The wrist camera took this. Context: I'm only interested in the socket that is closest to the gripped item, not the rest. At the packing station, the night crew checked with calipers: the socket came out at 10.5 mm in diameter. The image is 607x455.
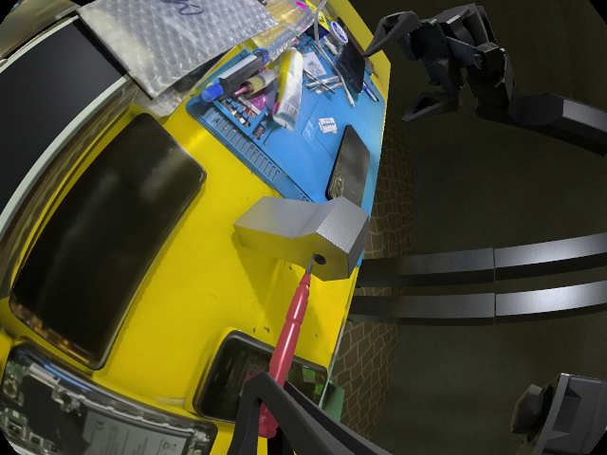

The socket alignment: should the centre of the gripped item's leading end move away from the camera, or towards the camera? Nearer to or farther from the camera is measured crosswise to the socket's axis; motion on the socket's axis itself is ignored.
Away
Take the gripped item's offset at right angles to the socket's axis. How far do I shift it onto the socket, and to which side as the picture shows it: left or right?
6.1 mm to the right
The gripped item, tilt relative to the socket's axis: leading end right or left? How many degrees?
Left, 15°
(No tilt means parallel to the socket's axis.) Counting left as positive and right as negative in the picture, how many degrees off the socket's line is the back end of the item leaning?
-15°
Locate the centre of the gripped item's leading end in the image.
[314, 252]
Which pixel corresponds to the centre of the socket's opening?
[319, 259]
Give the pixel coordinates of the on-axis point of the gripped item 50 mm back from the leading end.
[294, 317]
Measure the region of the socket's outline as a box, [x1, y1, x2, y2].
[313, 254, 326, 264]
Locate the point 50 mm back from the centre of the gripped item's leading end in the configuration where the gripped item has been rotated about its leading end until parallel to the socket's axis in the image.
[274, 308]
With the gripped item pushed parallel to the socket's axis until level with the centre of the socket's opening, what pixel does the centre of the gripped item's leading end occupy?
[315, 249]
